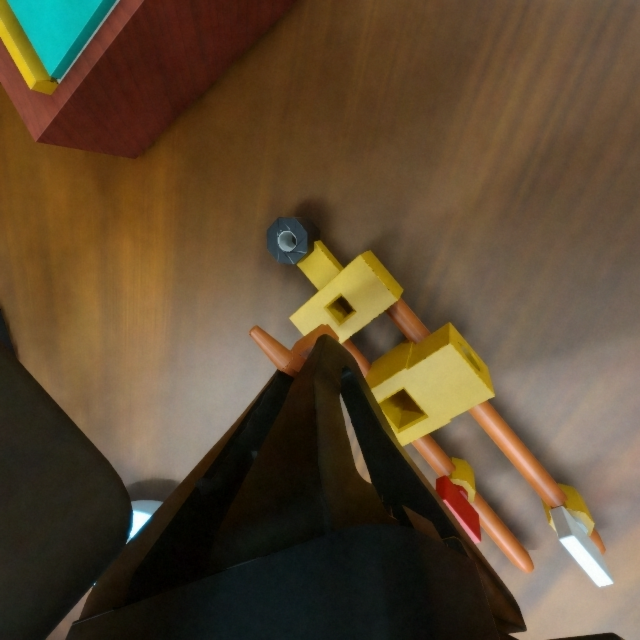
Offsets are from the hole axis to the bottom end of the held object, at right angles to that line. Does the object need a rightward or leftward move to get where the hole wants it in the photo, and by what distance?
Rightward, 3 mm
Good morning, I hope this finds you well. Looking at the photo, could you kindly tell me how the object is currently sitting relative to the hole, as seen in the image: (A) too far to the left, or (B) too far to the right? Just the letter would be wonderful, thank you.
A
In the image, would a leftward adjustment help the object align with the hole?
No
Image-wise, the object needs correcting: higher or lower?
Higher
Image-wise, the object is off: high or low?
Low
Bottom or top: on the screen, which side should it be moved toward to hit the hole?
top
